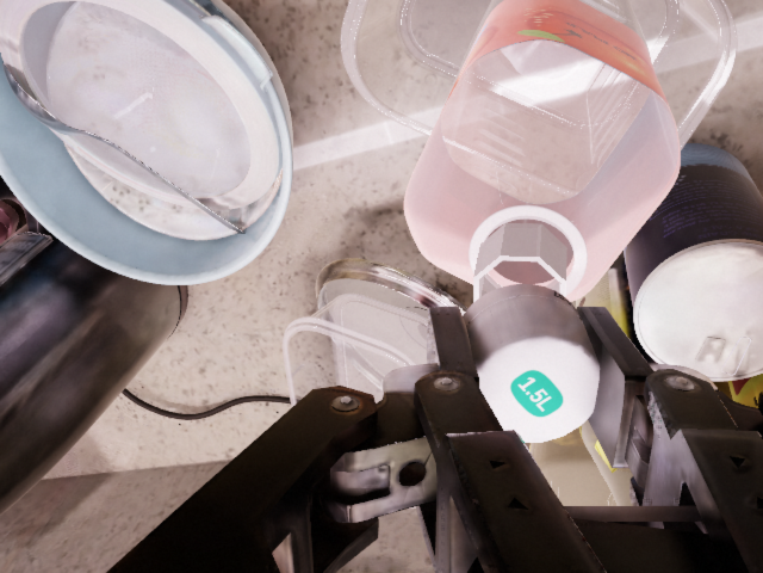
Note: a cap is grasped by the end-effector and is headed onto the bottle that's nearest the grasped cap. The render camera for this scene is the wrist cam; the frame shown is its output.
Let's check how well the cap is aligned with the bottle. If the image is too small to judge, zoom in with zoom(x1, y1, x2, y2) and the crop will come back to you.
zoom(390, 180, 640, 430)
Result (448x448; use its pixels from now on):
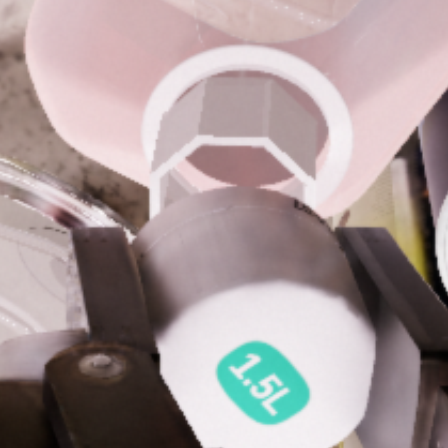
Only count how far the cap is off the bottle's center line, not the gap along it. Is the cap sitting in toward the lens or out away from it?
out
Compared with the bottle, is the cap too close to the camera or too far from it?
Too far
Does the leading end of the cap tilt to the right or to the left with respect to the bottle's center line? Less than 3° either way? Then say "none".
left
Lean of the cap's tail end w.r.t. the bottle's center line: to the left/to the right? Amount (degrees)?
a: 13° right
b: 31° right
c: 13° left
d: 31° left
a
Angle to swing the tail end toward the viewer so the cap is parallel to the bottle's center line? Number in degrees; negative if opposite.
-5
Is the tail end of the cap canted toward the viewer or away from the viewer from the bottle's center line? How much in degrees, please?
toward, 5°
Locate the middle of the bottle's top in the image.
(230, 206)
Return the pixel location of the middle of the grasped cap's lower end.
(230, 284)
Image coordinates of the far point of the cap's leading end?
(223, 377)
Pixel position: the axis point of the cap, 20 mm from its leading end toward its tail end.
(259, 372)
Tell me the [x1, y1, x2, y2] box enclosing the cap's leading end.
[117, 185, 344, 375]
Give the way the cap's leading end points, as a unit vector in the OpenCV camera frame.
[0.00, -0.47, 0.88]
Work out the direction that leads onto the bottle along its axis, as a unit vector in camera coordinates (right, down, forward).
[0.22, -0.54, 0.81]
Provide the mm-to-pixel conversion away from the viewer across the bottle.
5.7
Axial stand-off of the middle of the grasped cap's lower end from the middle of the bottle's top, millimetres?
15.5 mm
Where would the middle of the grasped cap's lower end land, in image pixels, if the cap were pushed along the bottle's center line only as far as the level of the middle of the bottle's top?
(236, 221)
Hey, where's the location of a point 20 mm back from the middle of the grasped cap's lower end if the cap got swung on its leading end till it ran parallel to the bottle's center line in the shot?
(221, 381)
